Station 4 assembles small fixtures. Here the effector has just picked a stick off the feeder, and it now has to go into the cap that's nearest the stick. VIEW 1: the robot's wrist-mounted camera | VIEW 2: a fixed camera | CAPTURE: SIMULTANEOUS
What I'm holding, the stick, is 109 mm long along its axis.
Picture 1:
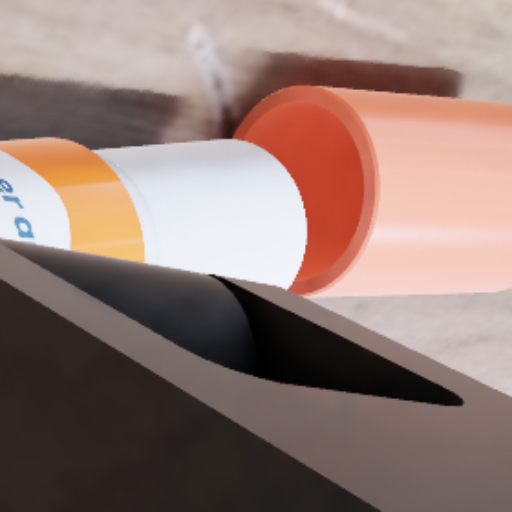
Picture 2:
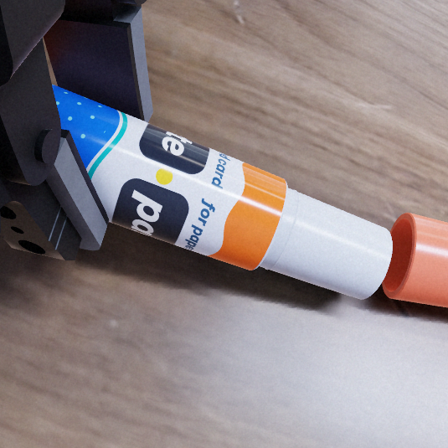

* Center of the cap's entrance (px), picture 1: (293, 191)
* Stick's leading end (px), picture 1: (229, 227)
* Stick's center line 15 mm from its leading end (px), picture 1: (151, 239)
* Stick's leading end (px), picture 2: (371, 263)
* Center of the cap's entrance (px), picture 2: (396, 254)
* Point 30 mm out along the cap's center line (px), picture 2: (294, 234)
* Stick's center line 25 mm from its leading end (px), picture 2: (289, 233)
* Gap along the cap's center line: 7.9 mm
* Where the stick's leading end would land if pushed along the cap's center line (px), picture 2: (398, 268)
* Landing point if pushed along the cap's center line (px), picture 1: (278, 228)
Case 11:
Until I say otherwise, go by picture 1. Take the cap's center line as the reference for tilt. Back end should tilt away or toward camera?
away
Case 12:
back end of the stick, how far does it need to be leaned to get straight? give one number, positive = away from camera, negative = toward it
+11°
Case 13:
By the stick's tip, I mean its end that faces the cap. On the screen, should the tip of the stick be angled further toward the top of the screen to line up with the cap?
No
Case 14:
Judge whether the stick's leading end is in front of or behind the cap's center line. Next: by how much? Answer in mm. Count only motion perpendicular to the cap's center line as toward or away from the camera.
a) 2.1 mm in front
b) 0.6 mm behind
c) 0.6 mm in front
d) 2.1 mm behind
d
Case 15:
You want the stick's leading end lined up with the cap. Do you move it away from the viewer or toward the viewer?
Toward
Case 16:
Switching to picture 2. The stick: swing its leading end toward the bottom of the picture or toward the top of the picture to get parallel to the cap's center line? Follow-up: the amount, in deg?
8 degrees up
